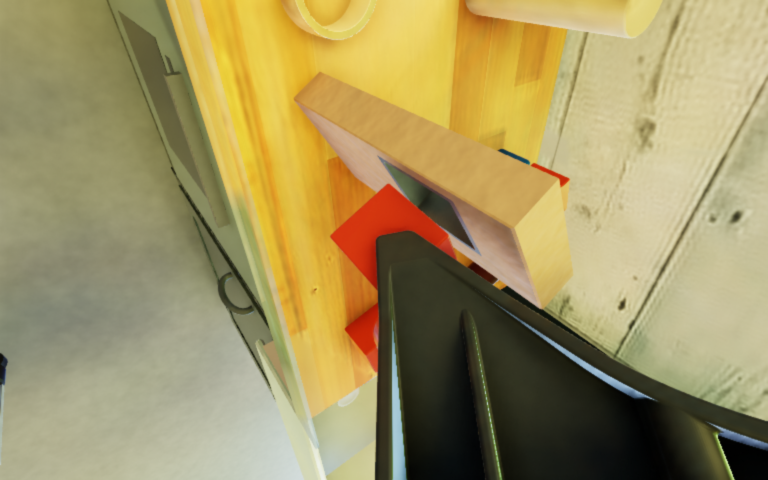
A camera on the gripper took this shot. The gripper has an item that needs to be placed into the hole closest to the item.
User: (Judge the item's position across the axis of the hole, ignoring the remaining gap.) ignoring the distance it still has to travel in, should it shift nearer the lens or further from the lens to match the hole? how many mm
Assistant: further from the lens, 7.6 mm
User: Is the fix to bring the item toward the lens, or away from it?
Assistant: Away from the lens, 7.6 mm.
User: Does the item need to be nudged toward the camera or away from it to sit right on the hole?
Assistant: Away from it
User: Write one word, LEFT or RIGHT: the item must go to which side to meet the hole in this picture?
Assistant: LEFT
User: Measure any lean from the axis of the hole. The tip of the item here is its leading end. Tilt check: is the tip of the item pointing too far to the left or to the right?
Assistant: right
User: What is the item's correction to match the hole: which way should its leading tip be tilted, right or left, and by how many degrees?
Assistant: Left, 5 degrees
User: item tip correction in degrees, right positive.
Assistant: -5
